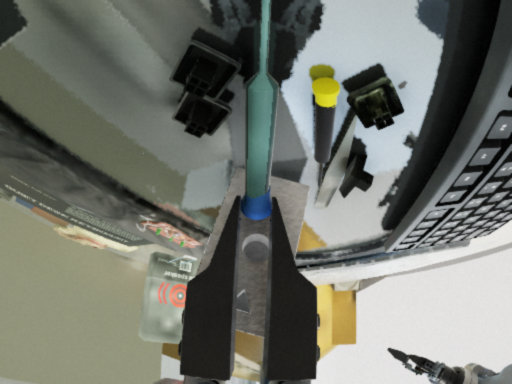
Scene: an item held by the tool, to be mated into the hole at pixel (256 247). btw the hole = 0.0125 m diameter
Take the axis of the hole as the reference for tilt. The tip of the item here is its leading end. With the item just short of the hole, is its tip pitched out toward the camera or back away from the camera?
Out toward the camera
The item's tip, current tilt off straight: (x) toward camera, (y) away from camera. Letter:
x
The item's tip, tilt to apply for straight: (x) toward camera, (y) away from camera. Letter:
y
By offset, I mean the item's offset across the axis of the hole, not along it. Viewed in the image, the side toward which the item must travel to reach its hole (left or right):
Right
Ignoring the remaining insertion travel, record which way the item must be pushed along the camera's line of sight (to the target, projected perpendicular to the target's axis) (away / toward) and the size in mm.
Toward, 9.8 mm
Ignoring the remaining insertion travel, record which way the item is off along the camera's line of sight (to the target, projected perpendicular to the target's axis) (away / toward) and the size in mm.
Away, 9.8 mm
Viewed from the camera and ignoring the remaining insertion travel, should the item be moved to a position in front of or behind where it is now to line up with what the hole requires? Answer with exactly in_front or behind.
in_front
